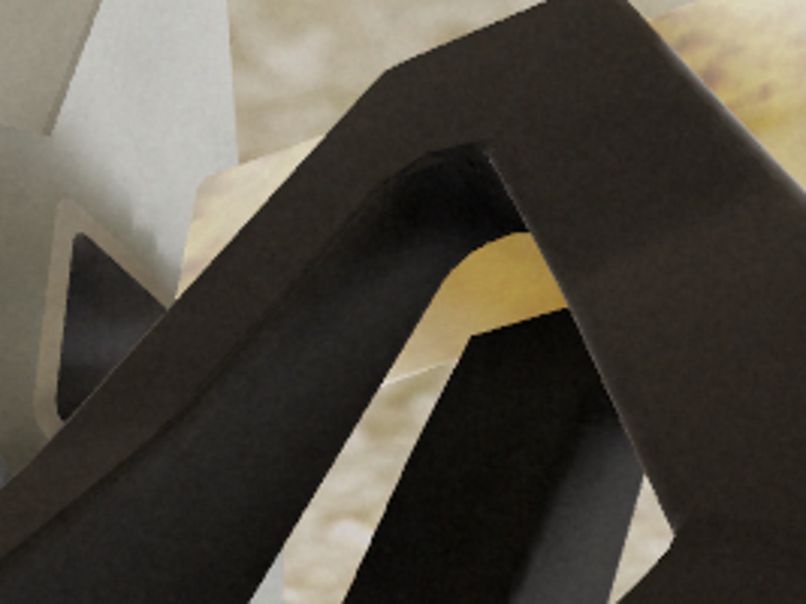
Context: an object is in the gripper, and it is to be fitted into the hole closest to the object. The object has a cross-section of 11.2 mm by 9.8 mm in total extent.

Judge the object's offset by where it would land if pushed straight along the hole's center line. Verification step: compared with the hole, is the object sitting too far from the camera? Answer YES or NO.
YES
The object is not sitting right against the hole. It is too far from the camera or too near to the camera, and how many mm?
Too far from the camera, by 3.4 mm.
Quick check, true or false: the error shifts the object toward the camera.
False
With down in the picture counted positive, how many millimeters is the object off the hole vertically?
-2.2 mm
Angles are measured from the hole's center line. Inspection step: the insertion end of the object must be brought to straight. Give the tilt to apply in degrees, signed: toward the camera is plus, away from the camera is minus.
4.9°
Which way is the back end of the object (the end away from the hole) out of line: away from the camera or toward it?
Toward it
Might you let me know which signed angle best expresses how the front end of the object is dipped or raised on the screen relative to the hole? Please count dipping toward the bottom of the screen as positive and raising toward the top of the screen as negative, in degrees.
-3.3°
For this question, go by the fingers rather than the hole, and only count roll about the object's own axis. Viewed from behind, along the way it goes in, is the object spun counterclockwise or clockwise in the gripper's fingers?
counterclockwise
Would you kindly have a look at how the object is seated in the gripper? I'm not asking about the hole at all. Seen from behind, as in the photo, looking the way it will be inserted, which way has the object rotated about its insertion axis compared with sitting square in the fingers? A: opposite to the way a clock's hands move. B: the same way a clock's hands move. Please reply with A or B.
A
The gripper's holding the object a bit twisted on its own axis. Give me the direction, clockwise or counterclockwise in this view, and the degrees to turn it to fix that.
Clockwise, 9.2°
